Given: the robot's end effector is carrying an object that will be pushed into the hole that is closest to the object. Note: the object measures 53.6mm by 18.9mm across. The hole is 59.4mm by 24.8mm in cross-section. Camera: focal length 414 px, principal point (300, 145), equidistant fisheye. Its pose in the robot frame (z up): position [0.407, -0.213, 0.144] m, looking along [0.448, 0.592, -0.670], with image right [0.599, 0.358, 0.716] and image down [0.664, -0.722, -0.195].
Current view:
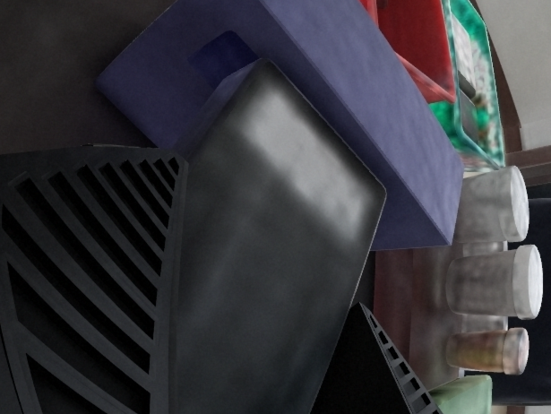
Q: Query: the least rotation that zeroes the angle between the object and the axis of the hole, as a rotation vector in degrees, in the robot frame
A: [0, 0, 1]
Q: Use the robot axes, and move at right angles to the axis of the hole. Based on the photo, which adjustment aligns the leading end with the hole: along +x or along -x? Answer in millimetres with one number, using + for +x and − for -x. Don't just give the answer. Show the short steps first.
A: Move right ≈ -9.5 mm, along [0.85, 0.00, 0.53]
Move to the far side ≈ 3.4 mm, along [0.53, 0.00, -0.85]
x: -9.5 × 0.85 + 3.4 × 0.53 = -6.3 mm
Answer: -6.3
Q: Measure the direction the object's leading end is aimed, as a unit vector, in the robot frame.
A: [0.01, 1.00, -0.01]
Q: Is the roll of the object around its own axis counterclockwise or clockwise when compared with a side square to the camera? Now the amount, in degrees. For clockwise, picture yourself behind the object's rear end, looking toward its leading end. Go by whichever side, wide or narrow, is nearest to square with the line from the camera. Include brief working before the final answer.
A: Across its leading end, its midline runs from (249, 62) to (363, 194)
Square to the camera, that would run from (226, 92) to (397, 176)
So it's rolled about 34° clockwise
Answer: clockwise, 34°
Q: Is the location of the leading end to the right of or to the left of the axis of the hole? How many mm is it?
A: right, 9.5 mm
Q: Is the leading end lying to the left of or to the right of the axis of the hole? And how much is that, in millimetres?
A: right, 9.5 mm
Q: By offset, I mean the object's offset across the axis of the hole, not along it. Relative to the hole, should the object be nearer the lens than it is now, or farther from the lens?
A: Farther
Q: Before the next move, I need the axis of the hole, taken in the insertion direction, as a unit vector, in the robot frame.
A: [0.00, 1.00, 0.00]
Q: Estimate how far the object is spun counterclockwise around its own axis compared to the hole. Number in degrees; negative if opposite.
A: 1
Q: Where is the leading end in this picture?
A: (312, 134)
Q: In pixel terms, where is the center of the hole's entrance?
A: (280, 121)
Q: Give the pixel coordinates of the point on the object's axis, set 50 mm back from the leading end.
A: (229, 300)
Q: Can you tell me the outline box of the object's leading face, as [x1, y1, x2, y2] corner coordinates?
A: [230, 57, 382, 196]
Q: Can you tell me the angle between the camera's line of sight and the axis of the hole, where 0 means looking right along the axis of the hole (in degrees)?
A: 52°
